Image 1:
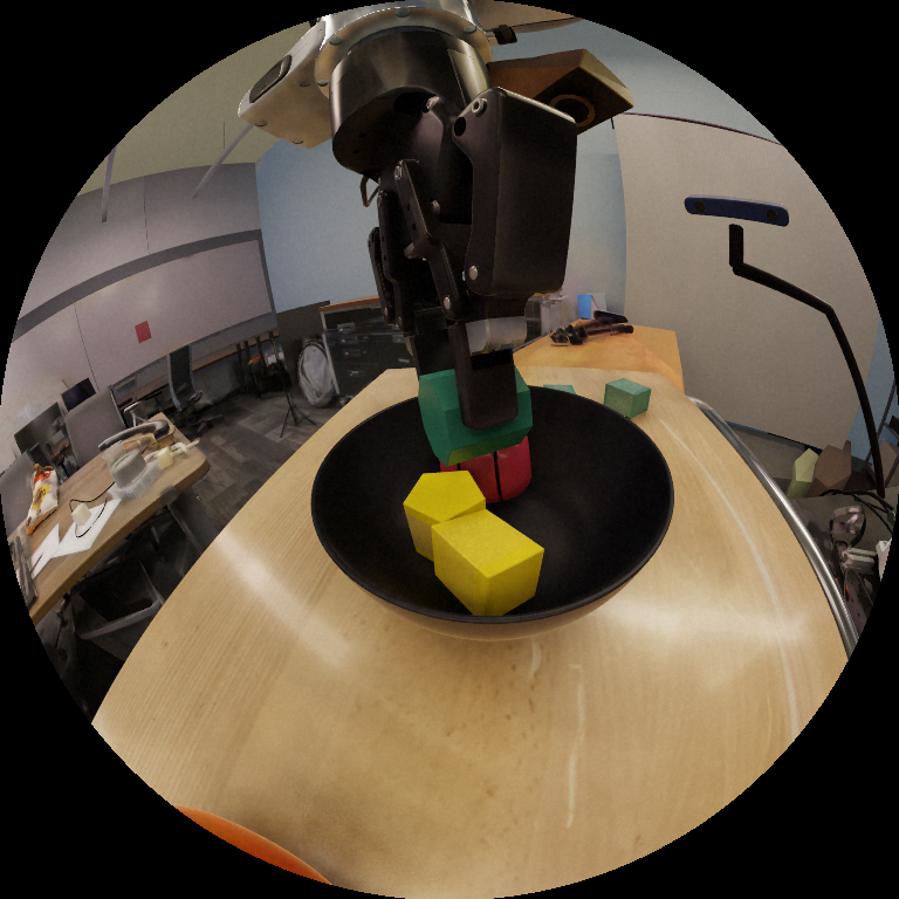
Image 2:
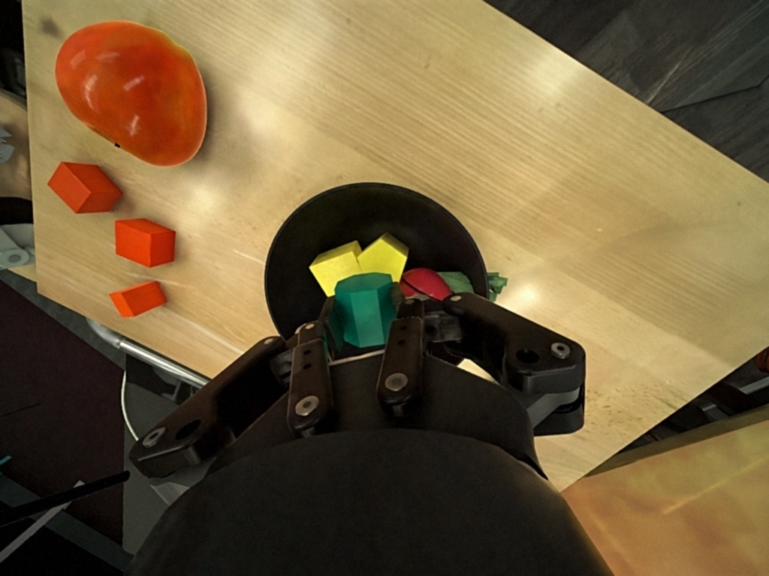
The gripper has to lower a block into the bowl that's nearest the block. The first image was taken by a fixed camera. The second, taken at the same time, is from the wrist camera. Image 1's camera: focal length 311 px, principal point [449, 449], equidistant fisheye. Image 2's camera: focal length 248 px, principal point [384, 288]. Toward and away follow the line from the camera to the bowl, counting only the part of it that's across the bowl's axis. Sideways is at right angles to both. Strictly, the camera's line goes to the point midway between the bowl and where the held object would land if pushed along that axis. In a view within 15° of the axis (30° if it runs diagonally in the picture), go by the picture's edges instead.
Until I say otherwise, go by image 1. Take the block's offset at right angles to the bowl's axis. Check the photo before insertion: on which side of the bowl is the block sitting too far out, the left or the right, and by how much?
The left, 6.1 mm
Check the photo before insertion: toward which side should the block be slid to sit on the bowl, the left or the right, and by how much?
The right, 6.1 mm
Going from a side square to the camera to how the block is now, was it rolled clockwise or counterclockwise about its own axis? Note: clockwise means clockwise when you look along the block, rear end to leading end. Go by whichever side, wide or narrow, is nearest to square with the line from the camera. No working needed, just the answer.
counterclockwise
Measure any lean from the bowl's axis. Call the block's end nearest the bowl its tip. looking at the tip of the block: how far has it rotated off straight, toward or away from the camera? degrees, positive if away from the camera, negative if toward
-9.9°
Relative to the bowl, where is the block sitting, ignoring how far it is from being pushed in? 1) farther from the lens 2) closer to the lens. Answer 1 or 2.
2
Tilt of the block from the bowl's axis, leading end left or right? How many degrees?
right, 4.4°
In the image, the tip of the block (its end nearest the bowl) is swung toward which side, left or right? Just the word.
right
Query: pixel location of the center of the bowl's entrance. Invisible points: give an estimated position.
[491, 452]
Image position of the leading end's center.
[478, 449]
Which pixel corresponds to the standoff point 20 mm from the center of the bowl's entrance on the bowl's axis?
[489, 413]
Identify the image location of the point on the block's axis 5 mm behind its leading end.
[476, 439]
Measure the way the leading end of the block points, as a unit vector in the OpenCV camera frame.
[0.16, 0.91, 0.37]
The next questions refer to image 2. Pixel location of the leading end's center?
[368, 297]
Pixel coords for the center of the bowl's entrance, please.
[371, 303]
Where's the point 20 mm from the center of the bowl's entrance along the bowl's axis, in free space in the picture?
[366, 315]
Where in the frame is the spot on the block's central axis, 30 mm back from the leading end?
[368, 314]
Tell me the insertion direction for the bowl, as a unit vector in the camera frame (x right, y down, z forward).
[0.12, -0.35, 0.93]
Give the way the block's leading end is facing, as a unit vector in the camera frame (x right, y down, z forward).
[-0.06, -0.33, 0.94]
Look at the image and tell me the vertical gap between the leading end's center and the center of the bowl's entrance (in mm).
4.2 mm
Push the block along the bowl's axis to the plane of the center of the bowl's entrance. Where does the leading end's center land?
[369, 294]
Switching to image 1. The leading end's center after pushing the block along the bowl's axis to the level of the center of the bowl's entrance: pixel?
[478, 457]
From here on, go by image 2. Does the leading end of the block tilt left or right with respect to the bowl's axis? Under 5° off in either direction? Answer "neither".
left
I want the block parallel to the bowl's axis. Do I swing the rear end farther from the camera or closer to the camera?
farther
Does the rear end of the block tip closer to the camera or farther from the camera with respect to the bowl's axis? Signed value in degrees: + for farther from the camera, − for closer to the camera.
-5.2
